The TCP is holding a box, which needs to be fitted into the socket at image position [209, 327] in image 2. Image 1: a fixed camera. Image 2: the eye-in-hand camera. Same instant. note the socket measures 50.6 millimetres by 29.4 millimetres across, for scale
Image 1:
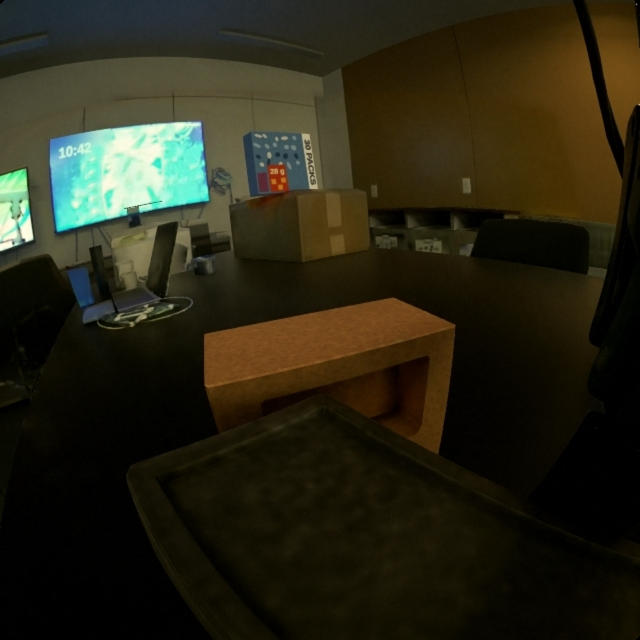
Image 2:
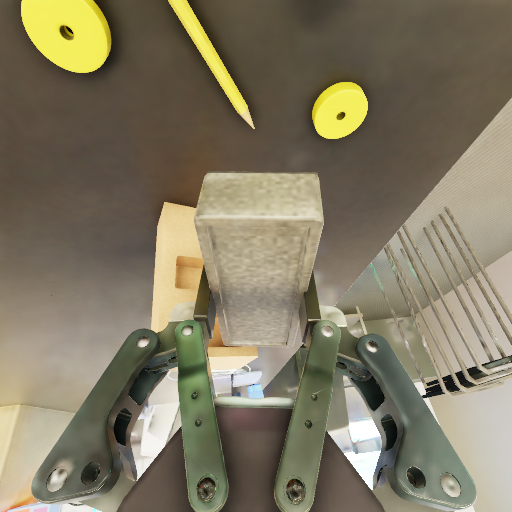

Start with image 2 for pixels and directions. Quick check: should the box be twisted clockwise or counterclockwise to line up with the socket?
counterclockwise

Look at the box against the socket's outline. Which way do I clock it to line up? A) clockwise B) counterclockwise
B

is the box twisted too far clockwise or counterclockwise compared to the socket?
clockwise

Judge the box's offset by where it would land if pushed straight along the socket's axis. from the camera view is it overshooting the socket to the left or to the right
to the right

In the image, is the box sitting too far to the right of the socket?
Yes

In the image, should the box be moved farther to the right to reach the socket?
No

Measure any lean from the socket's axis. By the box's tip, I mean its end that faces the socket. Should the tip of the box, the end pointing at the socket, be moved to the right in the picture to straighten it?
No
